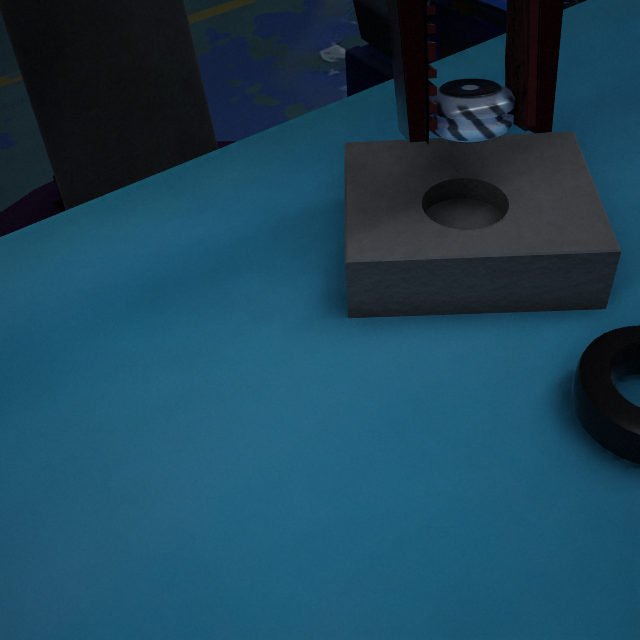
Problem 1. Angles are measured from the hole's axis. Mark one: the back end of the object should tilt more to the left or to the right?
right
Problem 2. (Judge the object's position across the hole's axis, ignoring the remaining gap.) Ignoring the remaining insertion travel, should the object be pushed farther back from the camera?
No.
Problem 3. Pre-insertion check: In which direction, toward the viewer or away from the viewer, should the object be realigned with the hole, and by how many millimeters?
Toward the viewer, 2 mm
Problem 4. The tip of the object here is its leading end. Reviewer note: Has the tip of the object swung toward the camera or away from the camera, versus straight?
The tip has swung 12° toward the camera.
